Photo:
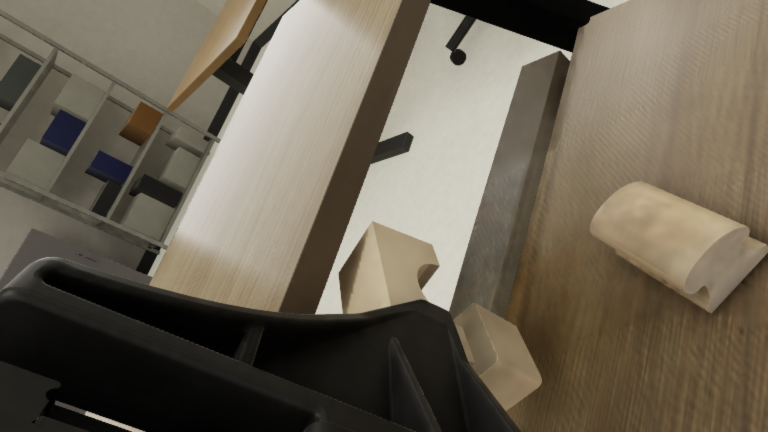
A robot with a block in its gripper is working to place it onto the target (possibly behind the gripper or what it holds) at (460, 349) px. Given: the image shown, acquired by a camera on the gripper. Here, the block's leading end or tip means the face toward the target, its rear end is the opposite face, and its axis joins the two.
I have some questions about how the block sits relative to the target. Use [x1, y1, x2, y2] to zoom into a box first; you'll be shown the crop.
[340, 180, 580, 420]
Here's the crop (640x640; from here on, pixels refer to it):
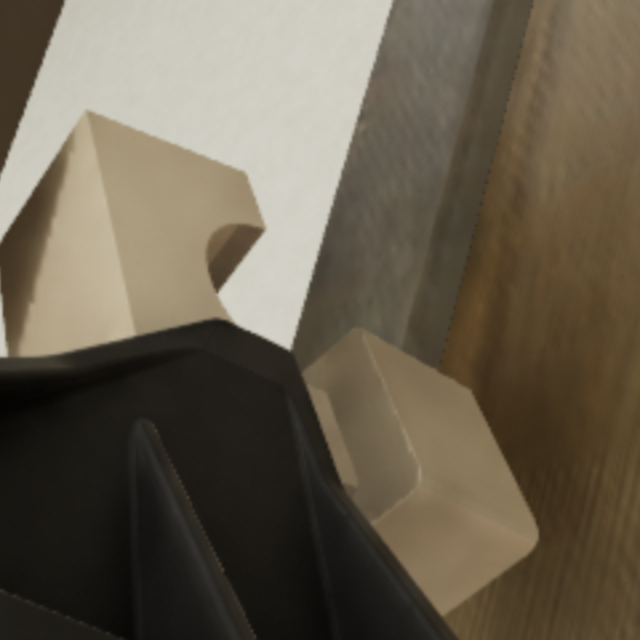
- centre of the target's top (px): [322, 453]
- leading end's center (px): [239, 378]
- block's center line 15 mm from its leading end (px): [149, 349]
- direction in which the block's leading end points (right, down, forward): [0.86, 0.34, 0.38]
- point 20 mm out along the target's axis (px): [230, 408]
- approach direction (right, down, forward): [0.74, 0.45, 0.50]
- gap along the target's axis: 2.3 cm
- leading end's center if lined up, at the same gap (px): [214, 400]
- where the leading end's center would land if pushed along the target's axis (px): [347, 433]
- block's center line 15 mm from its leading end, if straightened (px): [163, 340]
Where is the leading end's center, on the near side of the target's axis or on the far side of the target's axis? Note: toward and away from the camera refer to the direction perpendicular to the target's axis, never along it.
near side
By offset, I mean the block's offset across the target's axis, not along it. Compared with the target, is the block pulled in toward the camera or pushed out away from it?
Pulled in
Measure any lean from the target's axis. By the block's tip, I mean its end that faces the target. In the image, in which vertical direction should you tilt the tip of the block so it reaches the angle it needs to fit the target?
Down
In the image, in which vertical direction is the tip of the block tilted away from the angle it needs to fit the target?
Up
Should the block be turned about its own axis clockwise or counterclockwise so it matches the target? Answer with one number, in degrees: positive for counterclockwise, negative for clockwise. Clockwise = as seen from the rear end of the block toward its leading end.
-0.5
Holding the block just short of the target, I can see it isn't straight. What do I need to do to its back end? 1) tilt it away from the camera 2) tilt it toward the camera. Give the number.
2
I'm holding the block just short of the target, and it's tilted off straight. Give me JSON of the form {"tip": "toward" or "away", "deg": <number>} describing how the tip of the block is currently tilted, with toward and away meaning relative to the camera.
{"tip": "toward", "deg": 8.7}
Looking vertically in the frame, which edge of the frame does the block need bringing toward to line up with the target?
The bottom edge
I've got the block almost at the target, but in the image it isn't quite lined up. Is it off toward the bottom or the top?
top
